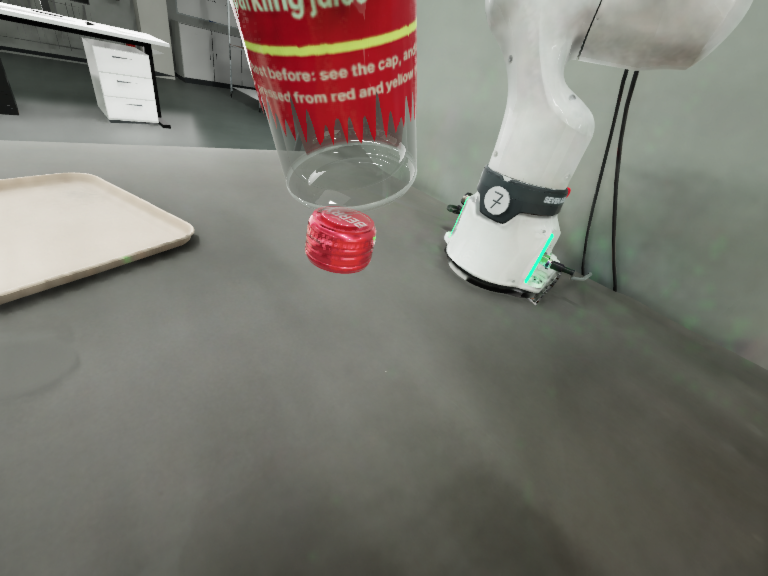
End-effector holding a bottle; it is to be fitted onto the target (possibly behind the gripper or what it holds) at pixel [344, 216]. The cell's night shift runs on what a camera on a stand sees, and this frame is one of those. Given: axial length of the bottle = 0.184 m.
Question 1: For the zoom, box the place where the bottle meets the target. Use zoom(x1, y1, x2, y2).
zoom(130, 0, 510, 380)
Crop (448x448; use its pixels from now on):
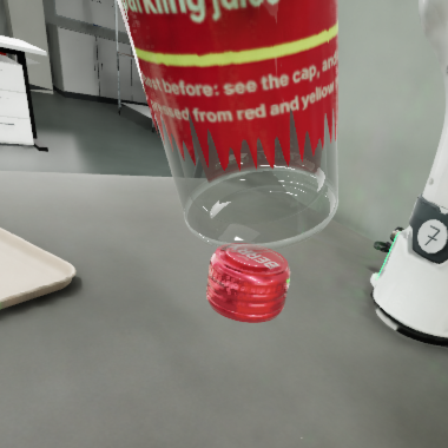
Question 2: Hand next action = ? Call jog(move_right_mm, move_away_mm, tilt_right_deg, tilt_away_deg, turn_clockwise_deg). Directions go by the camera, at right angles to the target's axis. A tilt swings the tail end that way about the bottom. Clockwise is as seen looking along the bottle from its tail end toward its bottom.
jog(-1.2, -14.3, 16, 15, 0)
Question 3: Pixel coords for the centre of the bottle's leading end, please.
(262,214)
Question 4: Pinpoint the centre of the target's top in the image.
(252,255)
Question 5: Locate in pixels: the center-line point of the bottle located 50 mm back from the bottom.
(237,40)
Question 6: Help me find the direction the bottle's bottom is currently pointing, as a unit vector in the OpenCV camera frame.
[0.06, 0.66, 0.75]
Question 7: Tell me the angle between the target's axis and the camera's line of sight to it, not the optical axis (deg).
67.3 degrees
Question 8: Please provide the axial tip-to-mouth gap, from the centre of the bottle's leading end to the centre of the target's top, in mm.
10.1 mm
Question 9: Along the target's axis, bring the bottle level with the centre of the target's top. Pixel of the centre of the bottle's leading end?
(258,240)
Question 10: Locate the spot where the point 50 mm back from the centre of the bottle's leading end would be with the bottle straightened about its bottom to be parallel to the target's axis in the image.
(291,41)
